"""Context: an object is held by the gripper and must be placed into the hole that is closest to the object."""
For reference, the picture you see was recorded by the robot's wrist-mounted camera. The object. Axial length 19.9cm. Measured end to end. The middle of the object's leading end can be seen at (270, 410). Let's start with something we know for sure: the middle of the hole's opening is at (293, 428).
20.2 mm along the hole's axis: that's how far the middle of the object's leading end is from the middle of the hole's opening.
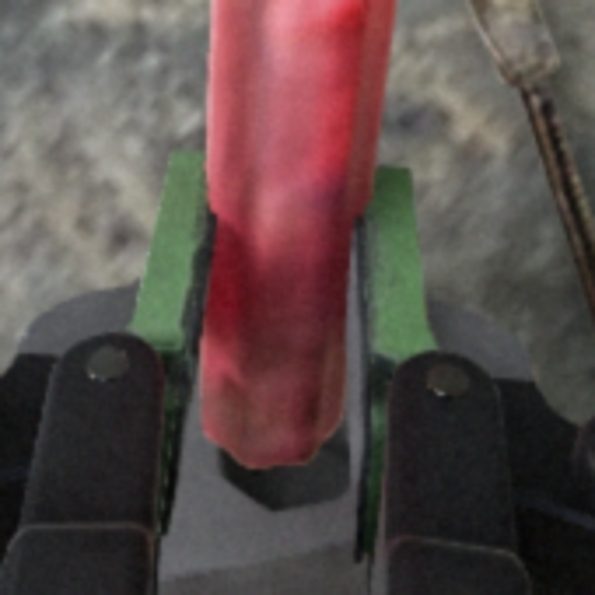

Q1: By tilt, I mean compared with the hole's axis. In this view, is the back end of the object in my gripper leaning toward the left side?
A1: No
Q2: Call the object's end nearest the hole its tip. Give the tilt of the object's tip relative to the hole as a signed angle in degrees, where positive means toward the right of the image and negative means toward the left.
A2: -8°
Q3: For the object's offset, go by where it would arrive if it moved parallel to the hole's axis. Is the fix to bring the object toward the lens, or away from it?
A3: Away from the lens, 9.6 mm.
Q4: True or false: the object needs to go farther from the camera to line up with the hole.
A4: True
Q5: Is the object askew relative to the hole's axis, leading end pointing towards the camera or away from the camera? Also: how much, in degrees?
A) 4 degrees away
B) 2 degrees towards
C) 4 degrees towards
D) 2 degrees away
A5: B
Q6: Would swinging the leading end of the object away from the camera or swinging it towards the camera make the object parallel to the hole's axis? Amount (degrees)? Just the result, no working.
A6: Away, 2 degrees
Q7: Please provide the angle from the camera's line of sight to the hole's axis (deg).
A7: 34 degrees
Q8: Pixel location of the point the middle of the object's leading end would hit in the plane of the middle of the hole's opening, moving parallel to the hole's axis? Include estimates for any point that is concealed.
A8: (281, 484)
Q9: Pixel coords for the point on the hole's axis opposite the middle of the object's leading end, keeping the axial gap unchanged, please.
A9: (284, 355)
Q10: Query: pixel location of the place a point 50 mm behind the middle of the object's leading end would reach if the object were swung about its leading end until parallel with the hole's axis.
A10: (235, 182)
